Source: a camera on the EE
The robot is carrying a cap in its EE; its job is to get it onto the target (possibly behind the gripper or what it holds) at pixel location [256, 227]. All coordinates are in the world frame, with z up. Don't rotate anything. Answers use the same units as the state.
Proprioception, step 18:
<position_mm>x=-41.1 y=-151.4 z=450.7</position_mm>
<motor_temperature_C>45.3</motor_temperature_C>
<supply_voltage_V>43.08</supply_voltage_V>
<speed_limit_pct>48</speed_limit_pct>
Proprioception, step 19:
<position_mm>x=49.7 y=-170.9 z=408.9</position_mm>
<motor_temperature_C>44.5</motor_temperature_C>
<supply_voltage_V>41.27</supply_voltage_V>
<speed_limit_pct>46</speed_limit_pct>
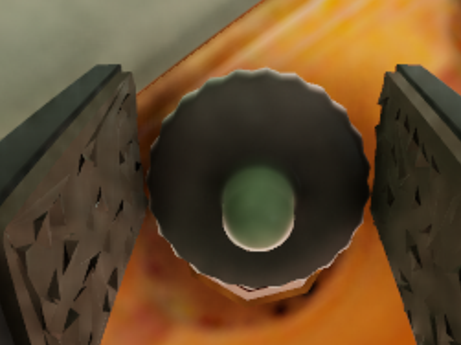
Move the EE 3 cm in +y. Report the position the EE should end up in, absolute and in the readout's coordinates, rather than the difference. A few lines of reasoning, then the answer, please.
Now at x=49.7 y=-170.9 z=408.9
Move by x=0.0 y=30.0 z=0.0
x: 49.7 + 0.0 = 49.7
y: -170.9 + 30.0 = -140.9
z: 408.9 + 0.0 = 408.9
Final answer: x=49.7 y=-140.9 z=408.9
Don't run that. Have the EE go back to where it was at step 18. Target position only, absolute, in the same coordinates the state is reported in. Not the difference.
x=-41.1 y=-151.4 z=450.7
